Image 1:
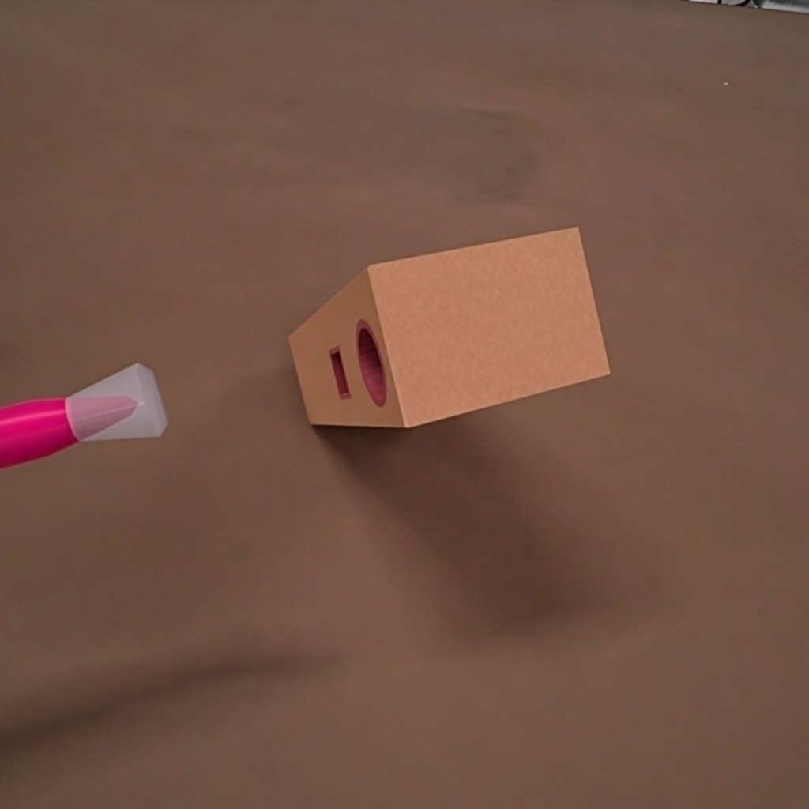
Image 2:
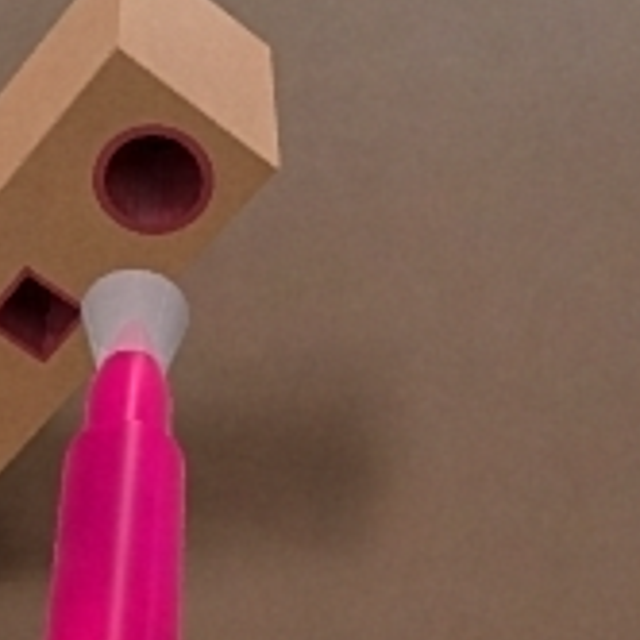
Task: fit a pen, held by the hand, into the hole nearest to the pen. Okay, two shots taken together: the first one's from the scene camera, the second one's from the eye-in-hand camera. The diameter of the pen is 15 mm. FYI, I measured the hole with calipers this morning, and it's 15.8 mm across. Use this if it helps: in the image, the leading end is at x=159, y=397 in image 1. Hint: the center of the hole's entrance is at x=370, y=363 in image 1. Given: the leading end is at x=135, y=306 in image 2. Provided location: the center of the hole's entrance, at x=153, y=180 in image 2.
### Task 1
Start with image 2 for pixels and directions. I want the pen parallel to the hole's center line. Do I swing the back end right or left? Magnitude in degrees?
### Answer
0 degrees
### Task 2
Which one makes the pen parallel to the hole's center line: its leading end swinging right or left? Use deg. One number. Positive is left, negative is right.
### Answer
0
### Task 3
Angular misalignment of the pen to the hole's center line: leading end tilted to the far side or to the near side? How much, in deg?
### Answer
4 degrees to the near side
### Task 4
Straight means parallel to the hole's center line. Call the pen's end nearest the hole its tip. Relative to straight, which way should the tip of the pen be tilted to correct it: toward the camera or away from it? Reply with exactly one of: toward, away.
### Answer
away
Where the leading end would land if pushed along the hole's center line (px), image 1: x=368, y=350
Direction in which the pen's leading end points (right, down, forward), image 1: [0.93, -0.27, 0.24]
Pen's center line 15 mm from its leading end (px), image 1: x=79, y=418
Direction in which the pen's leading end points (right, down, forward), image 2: [0.00, -0.66, 0.75]
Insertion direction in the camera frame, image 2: [-0.01, -0.61, 0.79]
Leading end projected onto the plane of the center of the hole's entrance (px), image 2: x=143, y=166
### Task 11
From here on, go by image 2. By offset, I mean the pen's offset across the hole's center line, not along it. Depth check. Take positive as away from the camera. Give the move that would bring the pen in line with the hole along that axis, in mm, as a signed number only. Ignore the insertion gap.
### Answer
+2.4
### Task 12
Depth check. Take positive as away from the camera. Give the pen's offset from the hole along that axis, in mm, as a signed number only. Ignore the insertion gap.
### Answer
-2.4
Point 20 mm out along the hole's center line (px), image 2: x=150, y=241
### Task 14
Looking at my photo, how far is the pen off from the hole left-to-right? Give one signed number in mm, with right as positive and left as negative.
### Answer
-1.7 mm
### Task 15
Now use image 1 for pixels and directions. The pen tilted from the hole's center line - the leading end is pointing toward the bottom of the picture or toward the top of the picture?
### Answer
Up
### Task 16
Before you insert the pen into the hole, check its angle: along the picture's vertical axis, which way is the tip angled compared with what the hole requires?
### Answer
Up
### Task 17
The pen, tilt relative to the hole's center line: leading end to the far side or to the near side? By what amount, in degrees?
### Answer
3 degrees to the near side
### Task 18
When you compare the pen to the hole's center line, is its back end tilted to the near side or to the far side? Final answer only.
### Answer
Far side
